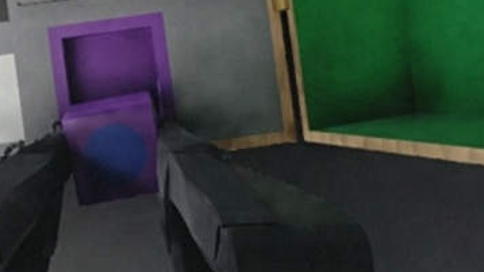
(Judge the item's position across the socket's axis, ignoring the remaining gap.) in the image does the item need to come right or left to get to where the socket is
left
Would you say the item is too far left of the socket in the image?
No
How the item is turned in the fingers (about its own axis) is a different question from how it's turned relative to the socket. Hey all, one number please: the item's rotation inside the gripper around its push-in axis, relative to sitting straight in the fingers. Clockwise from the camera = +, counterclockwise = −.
-11°
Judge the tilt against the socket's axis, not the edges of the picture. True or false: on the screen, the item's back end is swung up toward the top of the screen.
False
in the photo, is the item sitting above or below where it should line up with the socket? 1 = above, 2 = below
2
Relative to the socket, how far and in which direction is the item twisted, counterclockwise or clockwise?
It's twisted 4° counterclockwise.
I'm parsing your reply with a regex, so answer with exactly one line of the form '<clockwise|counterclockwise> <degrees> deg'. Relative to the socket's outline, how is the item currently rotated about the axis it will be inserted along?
counterclockwise 4 deg
